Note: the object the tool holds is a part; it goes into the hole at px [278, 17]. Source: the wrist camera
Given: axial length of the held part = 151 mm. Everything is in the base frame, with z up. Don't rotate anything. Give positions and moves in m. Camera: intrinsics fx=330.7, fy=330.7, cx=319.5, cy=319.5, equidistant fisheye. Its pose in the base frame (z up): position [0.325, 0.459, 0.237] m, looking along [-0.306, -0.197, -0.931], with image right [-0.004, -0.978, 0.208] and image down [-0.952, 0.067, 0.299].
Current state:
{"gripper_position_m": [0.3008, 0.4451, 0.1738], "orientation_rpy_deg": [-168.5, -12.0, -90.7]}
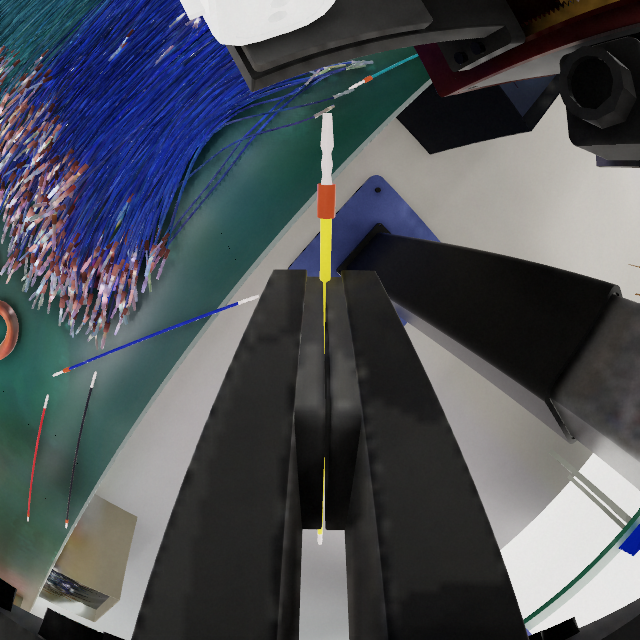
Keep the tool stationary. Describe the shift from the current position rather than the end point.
[0.0000, 0.0000, 0.0000]
